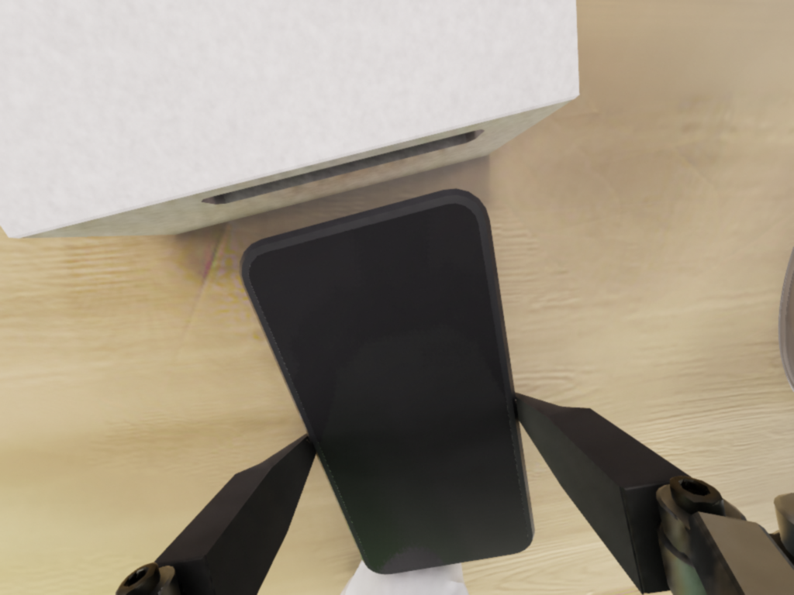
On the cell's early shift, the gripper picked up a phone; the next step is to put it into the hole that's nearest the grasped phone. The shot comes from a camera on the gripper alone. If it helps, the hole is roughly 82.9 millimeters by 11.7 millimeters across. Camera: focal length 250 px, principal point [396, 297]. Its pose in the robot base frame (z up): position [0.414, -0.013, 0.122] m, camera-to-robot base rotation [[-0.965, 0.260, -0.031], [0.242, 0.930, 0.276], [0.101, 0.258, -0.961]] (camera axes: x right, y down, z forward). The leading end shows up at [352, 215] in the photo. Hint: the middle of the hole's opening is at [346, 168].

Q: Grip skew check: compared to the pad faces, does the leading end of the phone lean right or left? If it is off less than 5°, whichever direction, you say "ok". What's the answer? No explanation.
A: ok

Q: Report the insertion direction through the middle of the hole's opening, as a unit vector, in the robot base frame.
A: [0.00, -1.00, 0.00]

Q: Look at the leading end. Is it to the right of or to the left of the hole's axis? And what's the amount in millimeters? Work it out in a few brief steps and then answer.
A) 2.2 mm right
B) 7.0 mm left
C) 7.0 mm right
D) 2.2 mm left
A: Leading end at [352, 215], hole at [346, 168]
Gap along the axis ≈ 13.0 mm
Pushed straight in, it lands at [339, 171]
Its miss has a component of 7.5 px left
Scale that way ≈ 3.35 px/mm
Offset = 7.5 / 3.35 = 2.2 mm
Answer: D

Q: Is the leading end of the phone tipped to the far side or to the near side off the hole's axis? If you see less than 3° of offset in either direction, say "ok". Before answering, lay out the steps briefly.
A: If it were straight, the phone would be seen about 86° from end-on
It's seen about 86° from end-on
Its back end leans 86 - 86 = 0°
Answer: ok

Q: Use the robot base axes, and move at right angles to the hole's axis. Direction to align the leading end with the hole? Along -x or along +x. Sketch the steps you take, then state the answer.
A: Move right ≈ 2.2 mm, along [-1.00, 0.00, -0.04]
Move to the far side ≈ -2.0 mm, along [0.04, 0.00, -1.00]
x: 2.2 × -1.0 + -2.0 × 0.04 = -2.3 mm
Answer: -x

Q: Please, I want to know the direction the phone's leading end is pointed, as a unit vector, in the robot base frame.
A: [0.00, -1.00, -0.01]

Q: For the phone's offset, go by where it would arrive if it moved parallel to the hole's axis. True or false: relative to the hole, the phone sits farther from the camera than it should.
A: True

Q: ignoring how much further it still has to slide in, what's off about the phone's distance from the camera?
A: it's too far

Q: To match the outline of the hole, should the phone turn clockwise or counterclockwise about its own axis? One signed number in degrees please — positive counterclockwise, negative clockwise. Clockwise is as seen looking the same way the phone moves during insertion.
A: -6

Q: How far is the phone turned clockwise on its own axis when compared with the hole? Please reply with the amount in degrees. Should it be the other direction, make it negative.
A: -6
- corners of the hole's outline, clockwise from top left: [195, 200], [488, 127], [472, 141], [220, 205]
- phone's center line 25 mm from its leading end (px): [373, 289]
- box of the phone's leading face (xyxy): [242, 183, 463, 243]
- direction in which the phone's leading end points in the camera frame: [-0.25, -0.93, -0.27]
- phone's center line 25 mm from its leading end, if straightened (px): [373, 289]
